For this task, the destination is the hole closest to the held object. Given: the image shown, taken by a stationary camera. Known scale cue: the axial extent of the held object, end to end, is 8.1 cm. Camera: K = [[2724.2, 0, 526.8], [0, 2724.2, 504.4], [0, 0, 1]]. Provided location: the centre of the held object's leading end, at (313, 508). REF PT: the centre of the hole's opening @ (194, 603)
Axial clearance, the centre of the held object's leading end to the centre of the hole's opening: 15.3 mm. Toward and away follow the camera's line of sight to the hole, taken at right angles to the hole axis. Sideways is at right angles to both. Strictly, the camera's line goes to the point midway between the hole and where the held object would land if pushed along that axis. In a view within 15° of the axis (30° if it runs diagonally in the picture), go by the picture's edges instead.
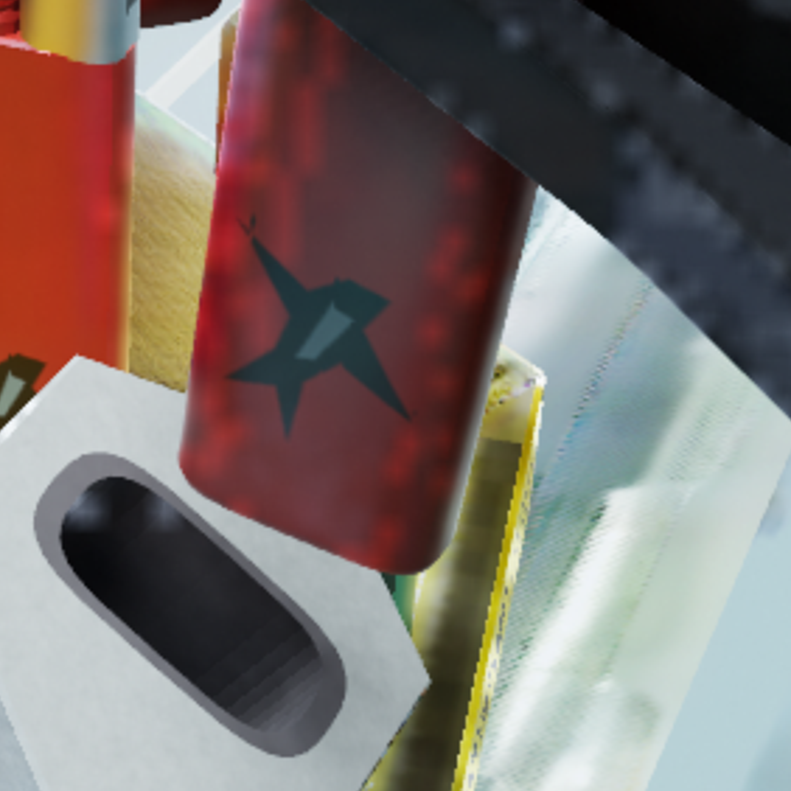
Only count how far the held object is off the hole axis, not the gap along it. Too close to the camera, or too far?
Too far.

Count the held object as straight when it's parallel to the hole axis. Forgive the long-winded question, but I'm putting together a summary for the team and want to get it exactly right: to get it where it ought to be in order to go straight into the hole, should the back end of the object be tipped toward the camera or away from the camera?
Away

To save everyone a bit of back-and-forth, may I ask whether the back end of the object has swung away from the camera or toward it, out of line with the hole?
Toward

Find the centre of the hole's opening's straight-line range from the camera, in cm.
23.1 cm

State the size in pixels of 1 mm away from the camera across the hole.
9.0

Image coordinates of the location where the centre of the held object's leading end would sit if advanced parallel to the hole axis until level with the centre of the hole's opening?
(217, 589)

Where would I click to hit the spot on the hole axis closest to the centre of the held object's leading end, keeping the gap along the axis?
(290, 522)

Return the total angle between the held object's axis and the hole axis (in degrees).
28
